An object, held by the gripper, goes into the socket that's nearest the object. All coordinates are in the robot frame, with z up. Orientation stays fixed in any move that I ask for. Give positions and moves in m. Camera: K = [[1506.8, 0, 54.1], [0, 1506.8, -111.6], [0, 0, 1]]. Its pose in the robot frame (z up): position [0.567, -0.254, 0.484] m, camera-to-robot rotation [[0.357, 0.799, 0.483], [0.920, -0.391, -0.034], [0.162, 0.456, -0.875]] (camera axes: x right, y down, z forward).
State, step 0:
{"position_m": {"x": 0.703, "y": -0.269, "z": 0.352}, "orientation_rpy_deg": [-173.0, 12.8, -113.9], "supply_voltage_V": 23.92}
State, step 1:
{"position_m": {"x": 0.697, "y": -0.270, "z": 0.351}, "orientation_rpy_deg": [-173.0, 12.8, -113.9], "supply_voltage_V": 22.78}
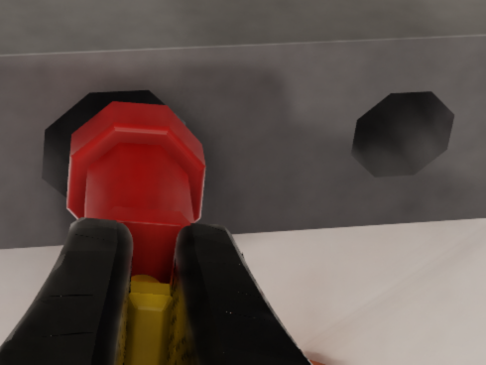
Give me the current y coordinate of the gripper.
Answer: -0.270
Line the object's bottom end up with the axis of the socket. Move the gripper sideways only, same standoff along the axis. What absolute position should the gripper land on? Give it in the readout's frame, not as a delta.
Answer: {"x": 0.698, "y": -0.273, "z": 0.351}
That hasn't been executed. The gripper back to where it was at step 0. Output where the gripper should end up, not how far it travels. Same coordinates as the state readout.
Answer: {"x": 0.703, "y": -0.269, "z": 0.352}
